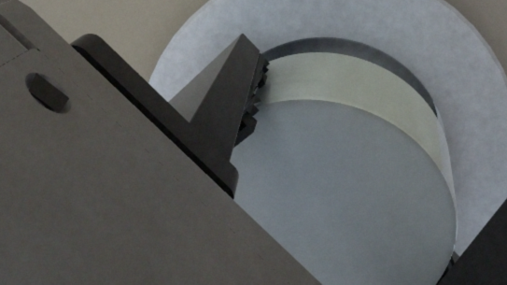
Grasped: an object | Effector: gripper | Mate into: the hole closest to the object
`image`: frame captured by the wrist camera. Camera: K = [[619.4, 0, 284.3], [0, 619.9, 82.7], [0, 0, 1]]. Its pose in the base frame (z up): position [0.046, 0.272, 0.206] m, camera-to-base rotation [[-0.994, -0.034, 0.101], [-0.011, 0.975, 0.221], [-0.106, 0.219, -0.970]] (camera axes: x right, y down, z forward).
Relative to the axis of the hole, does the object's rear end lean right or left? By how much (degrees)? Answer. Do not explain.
left, 1 deg

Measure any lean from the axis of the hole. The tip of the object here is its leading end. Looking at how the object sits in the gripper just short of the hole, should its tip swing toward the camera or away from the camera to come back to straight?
Its tip should swing 11° away from the camera.

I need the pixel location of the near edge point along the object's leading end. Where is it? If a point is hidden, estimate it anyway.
[337, 52]

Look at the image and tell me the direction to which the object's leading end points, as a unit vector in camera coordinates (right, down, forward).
[0.15, -0.40, 0.90]

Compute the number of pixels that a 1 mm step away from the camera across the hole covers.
3.2

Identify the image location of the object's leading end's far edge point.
[310, 263]

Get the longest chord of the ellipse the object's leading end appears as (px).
248 px

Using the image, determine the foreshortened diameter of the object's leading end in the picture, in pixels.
211 px

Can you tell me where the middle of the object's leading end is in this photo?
[322, 166]

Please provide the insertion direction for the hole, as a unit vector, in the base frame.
[0.00, 0.00, -1.00]

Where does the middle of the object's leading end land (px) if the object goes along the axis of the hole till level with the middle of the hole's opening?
[324, 157]

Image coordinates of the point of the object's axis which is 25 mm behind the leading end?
[313, 220]

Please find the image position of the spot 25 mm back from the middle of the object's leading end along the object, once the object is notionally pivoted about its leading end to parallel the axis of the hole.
[318, 203]

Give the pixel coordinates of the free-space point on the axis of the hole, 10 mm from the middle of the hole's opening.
[322, 168]

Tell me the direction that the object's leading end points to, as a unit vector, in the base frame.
[-0.04, -0.19, -0.98]

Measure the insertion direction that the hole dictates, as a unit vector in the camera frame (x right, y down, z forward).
[0.11, -0.22, 0.97]

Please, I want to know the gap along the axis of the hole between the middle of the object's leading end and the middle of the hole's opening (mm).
8.2 mm

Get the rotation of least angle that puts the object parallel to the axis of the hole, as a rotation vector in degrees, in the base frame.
[11, -3, 0]
